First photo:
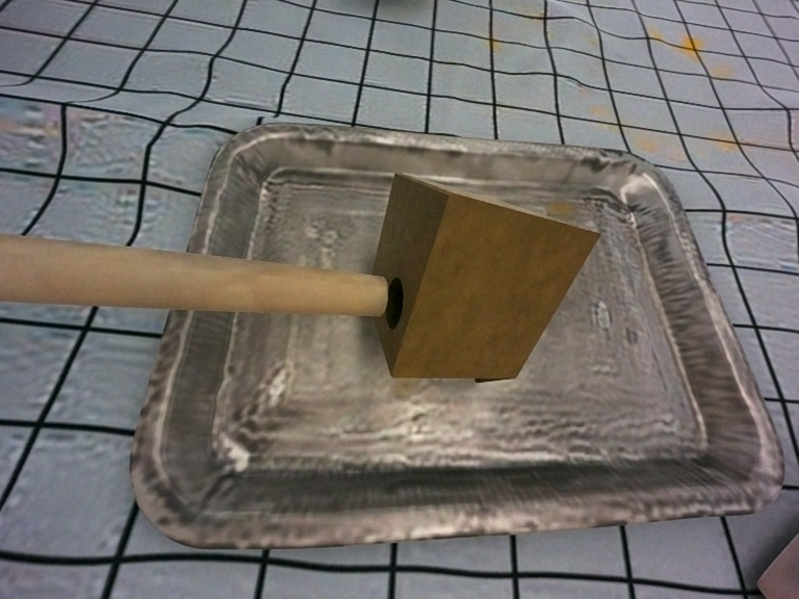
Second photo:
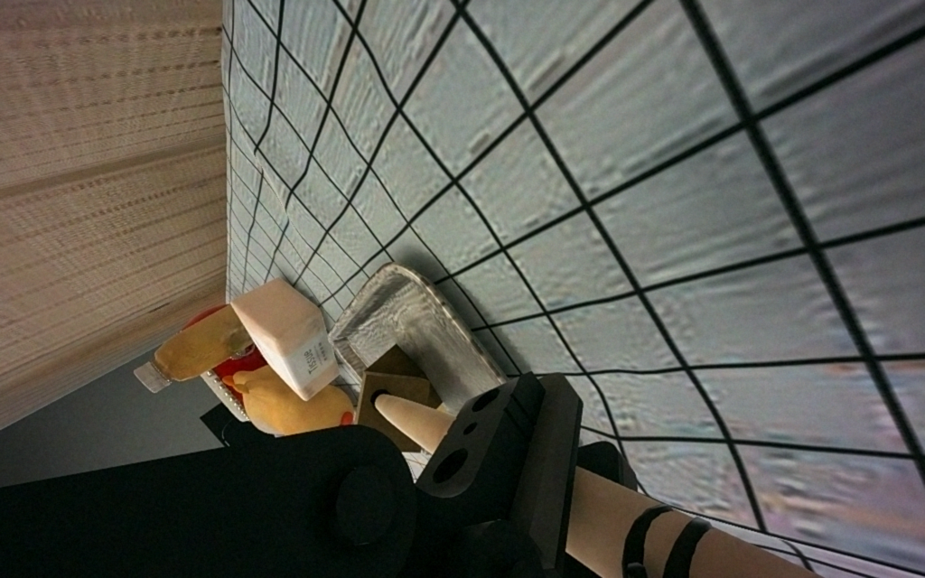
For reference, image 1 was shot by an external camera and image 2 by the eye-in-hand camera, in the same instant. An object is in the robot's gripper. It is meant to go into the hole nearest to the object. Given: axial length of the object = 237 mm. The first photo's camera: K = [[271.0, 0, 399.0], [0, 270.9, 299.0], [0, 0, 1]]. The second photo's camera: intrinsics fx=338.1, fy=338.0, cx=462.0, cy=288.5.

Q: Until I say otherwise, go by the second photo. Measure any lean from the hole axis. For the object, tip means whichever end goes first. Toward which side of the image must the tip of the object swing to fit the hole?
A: Right

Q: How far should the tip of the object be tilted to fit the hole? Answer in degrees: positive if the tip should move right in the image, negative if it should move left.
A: +4°

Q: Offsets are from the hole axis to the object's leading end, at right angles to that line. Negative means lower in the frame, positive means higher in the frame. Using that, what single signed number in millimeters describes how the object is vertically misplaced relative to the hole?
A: -1.3 mm

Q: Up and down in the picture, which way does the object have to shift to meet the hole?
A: Up

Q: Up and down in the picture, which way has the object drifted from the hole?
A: Down

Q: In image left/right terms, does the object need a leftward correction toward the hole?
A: Yes

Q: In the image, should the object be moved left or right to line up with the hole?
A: Left

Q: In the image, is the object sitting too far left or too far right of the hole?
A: Right

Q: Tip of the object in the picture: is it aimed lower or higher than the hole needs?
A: lower

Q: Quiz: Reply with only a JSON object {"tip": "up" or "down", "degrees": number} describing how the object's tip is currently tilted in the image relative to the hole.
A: {"tip": "down", "degrees": 3}
